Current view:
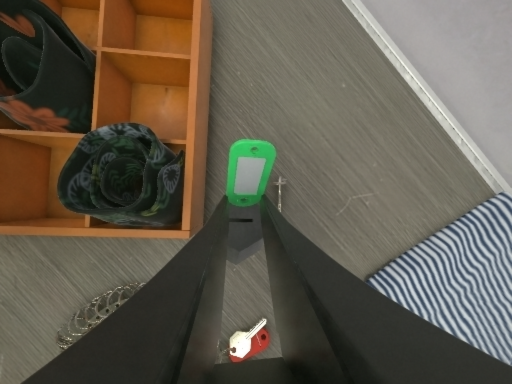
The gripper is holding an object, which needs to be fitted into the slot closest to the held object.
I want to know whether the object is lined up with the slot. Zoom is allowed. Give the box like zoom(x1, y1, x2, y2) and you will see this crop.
zoom(170, 110, 320, 260)
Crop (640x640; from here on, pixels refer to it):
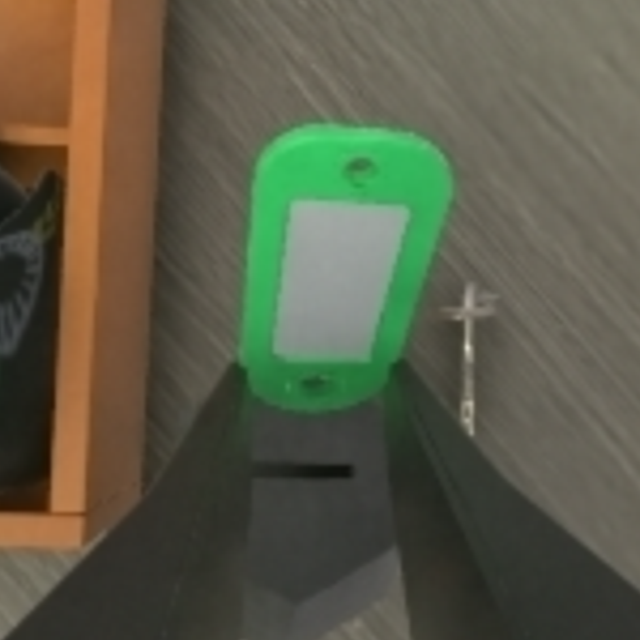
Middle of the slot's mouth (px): x=294, y=471
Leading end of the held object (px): x=309, y=406
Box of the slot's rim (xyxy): [231, 461, 355, 479]
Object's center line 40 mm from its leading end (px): x=350, y=204
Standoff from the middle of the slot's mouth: 2.64 cm
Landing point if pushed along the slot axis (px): x=295, y=485

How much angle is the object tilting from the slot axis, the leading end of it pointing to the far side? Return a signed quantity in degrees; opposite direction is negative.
-2

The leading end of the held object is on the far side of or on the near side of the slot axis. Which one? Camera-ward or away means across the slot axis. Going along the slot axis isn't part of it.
Near side

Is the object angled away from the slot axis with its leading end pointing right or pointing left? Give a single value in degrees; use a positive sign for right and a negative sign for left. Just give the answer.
-1

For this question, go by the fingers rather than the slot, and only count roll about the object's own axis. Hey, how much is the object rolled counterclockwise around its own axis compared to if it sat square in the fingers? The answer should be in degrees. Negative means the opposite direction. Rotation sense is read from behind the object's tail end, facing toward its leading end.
2

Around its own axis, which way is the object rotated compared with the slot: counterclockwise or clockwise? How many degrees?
Counterclockwise, 2°
